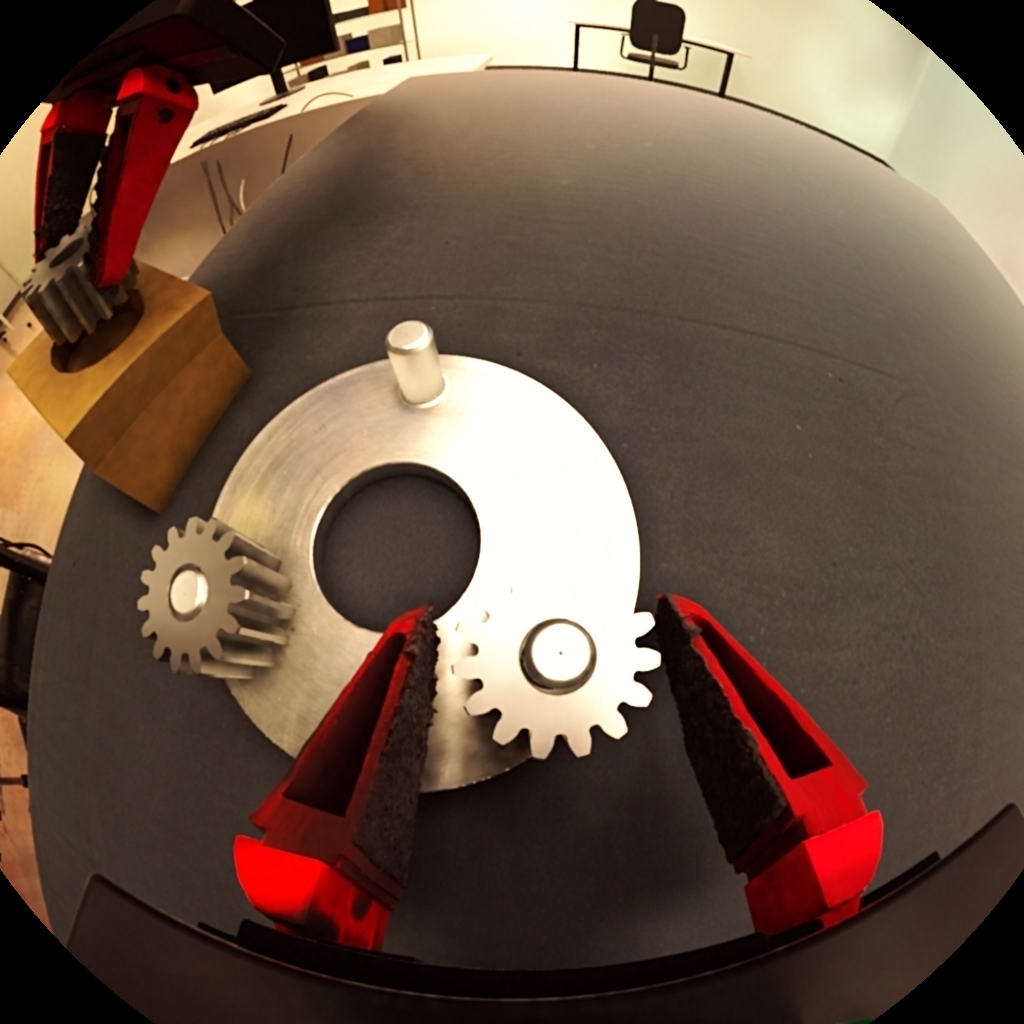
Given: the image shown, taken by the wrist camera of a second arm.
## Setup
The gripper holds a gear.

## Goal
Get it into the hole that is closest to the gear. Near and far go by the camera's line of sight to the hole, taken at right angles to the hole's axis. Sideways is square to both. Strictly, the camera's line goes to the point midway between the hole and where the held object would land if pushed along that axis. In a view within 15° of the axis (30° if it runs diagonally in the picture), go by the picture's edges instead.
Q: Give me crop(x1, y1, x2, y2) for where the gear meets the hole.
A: crop(0, 200, 220, 420)
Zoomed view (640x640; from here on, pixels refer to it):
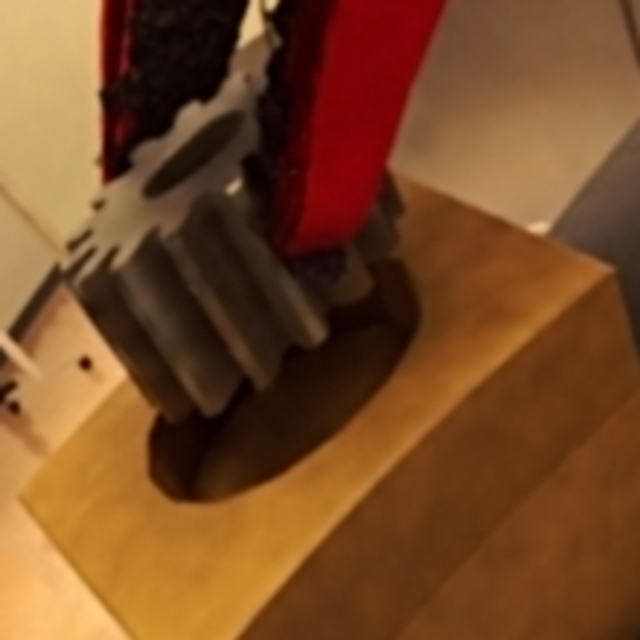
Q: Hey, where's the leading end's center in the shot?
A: (273, 297)
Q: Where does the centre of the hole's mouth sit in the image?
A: (279, 368)
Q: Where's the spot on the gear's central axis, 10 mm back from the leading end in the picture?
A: (241, 242)
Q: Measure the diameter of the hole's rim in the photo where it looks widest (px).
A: 335 px
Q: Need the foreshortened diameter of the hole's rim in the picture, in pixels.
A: 158 px
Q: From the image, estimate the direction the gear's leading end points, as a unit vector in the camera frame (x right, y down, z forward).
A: [-0.19, 0.38, 0.91]
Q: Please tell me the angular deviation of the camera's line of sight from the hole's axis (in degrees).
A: 59°
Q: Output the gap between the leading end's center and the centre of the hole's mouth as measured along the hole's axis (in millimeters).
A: 5.4 mm
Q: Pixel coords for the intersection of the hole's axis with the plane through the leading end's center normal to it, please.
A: (264, 338)
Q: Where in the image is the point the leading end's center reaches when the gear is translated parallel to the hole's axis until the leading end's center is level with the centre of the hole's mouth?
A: (287, 327)
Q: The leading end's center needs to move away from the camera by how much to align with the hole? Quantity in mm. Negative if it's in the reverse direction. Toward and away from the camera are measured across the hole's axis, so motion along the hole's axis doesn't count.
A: -8.2
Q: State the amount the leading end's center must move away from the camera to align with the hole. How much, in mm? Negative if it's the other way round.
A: -8.2
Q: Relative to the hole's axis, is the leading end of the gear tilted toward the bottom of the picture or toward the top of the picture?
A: up
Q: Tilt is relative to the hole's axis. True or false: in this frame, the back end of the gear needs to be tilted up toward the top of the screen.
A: True
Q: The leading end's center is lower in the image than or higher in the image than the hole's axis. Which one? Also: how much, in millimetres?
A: higher, 3.5 mm
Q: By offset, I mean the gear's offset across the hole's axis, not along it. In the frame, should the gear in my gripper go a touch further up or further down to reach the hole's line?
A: down
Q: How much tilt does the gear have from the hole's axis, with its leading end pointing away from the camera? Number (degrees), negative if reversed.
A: -3
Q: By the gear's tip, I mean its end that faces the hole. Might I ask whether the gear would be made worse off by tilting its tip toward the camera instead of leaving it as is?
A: Yes
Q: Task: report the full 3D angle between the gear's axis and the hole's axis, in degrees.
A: 6°
